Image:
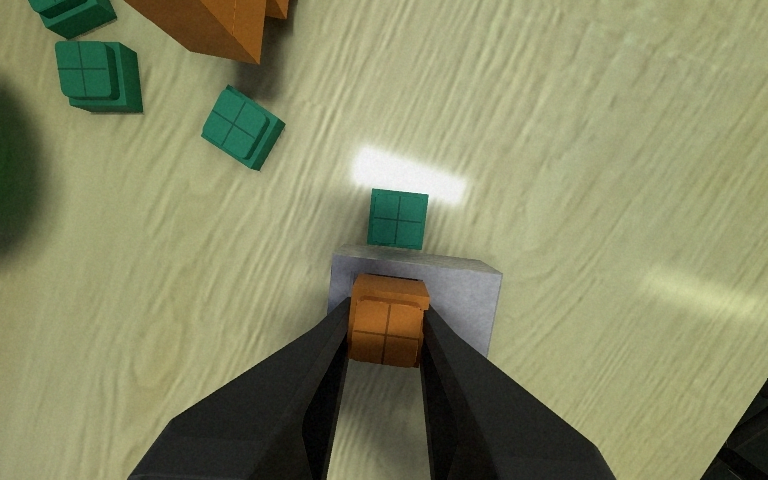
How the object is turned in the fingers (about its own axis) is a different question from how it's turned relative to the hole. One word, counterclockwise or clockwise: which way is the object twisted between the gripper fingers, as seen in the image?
clockwise
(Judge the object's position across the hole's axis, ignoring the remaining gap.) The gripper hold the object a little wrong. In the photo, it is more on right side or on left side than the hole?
Right side
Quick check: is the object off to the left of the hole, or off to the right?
It's off to the right.
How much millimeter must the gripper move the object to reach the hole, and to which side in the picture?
2.2 mm to the left
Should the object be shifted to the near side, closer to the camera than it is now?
No
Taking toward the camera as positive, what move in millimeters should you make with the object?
-1.6 mm
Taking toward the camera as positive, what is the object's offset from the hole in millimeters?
1.6 mm
